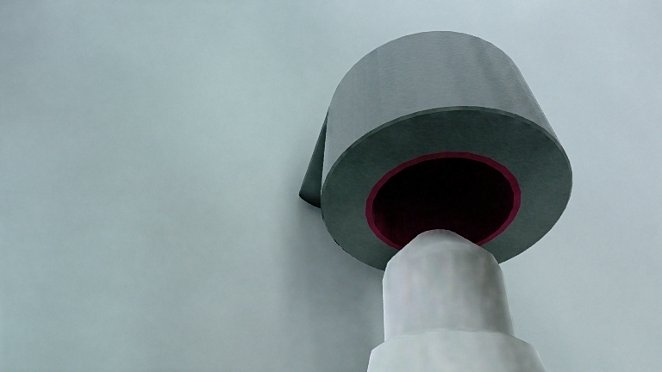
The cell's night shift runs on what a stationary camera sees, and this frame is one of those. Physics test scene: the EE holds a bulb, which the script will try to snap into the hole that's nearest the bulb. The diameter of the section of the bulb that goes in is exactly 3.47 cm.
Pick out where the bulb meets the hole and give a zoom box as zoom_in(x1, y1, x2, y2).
zoom_in(280, 2, 650, 372)
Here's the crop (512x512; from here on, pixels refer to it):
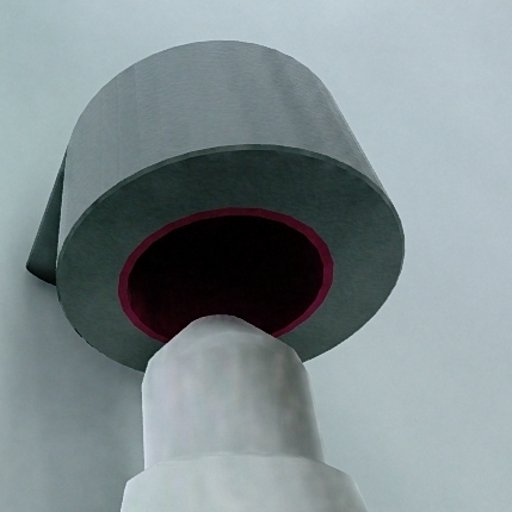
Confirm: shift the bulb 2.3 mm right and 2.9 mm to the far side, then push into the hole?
Not yet. Swing the bulb's rear end 3° right and 11° to the near side, pivoting on its leading end. Then make that move, and slide it straight in.
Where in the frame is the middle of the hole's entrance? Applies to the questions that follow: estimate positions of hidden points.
(222, 288)
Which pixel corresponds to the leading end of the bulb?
(216, 328)
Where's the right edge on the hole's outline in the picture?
(324, 272)
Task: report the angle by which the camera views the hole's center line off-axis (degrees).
48
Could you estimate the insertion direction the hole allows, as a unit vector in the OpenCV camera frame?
[0.05, -0.70, 0.72]
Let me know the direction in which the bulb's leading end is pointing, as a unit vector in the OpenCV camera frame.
[0.04, -0.82, 0.57]
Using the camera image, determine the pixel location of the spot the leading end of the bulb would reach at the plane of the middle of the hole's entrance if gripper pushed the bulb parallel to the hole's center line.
(208, 280)
